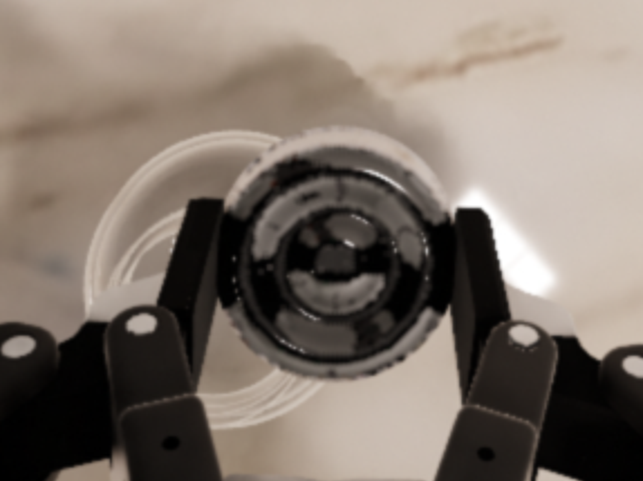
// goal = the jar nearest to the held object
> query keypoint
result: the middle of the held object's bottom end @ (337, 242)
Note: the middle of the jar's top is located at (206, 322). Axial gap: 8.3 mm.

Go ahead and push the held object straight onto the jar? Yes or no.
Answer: No. Swing the held object's rear end 9° up in the image, pivoting on its leading end. Move the held object 30 mm left and 19 mm down in the image. Then slide it straight on.
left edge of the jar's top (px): (99, 324)
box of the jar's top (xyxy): [100, 216, 311, 431]
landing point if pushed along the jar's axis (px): (337, 234)
